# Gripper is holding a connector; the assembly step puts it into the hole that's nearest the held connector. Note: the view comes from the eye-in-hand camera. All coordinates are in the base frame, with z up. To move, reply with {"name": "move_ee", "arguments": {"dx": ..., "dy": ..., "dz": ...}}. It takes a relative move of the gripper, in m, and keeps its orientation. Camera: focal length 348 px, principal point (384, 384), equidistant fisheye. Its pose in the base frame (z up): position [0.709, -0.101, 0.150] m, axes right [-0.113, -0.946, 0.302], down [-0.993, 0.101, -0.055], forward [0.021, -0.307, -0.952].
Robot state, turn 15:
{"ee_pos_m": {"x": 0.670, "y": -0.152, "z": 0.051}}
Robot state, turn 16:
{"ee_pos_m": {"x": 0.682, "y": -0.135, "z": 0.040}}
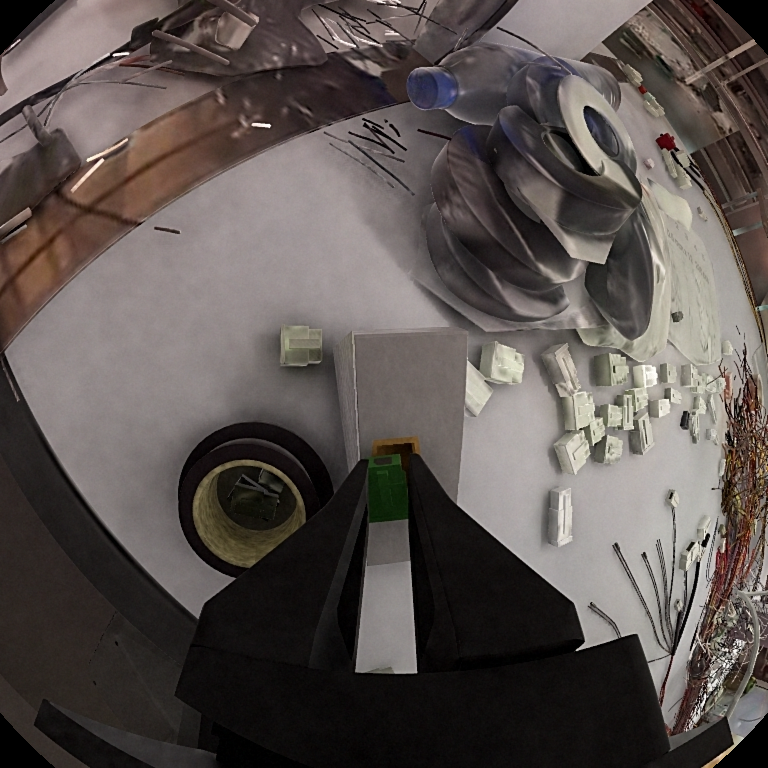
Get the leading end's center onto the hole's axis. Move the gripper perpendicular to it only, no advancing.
{"name": "move_ee", "arguments": {"dx": 0.002, "dy": -0.004, "dz": 0.001}}
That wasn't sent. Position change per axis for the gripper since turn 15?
{"x": 0.012, "y": 0.017, "z": -0.011}
